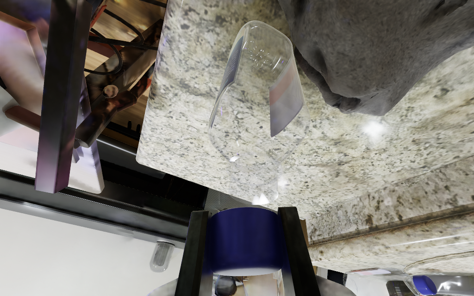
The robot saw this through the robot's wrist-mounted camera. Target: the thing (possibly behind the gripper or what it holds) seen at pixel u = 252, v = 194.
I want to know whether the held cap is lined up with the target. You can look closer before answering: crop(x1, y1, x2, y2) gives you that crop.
crop(170, 146, 320, 296)
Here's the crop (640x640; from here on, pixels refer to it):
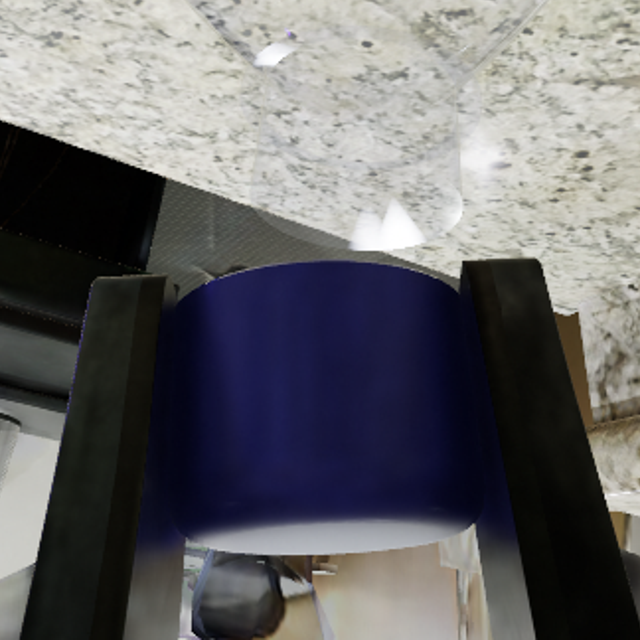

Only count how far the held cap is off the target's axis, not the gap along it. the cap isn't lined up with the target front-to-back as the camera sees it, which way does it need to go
back, away from the camera

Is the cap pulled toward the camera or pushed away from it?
pulled

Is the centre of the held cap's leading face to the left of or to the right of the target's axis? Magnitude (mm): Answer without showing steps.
3.4 mm left

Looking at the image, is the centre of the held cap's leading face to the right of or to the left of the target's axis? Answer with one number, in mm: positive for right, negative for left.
-3.4
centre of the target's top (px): (354, 205)
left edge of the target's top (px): (248, 196)
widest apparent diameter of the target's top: 213 px
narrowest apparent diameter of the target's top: 99 px
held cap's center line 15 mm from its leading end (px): (325, 476)
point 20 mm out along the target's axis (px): (345, 383)
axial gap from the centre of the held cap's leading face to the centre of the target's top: 13.8 mm
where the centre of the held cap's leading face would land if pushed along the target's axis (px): (325, 198)
